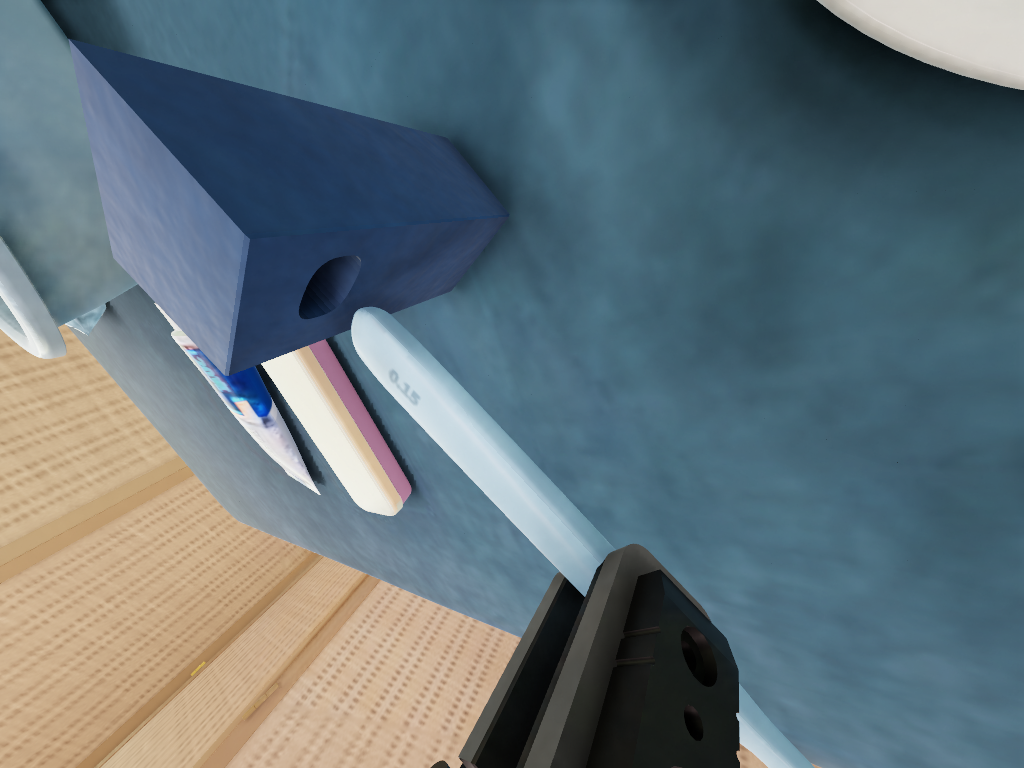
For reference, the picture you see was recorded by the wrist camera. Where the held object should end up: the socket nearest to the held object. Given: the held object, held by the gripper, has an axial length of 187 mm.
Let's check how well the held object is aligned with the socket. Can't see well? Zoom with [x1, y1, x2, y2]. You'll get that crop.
[260, 220, 540, 500]
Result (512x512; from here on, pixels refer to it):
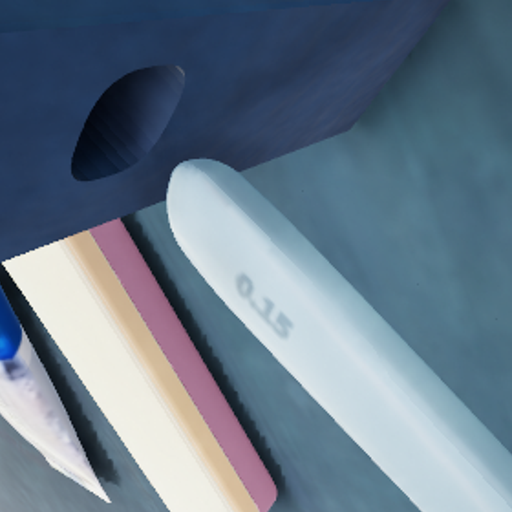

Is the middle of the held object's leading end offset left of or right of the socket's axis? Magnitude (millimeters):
right, 0.5 mm

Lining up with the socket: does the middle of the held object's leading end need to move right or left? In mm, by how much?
left, 0.5 mm

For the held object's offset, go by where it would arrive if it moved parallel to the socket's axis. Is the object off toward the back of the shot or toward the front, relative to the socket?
Toward the back

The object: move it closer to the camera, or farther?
Closer

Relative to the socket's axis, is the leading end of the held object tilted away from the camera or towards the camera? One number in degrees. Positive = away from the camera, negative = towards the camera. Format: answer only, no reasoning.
13

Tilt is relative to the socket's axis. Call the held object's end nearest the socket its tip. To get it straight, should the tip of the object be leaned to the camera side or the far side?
Lean it 13° to the camera side.
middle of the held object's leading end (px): [176, 174]
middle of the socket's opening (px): [128, 126]
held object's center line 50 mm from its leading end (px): [431, 451]
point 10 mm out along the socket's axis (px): [186, 191]
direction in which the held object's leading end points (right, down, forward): [-0.69, -0.71, 0.14]
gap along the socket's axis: 4.3 mm
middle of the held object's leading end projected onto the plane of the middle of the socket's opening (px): [154, 149]
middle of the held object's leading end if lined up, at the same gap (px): [153, 154]
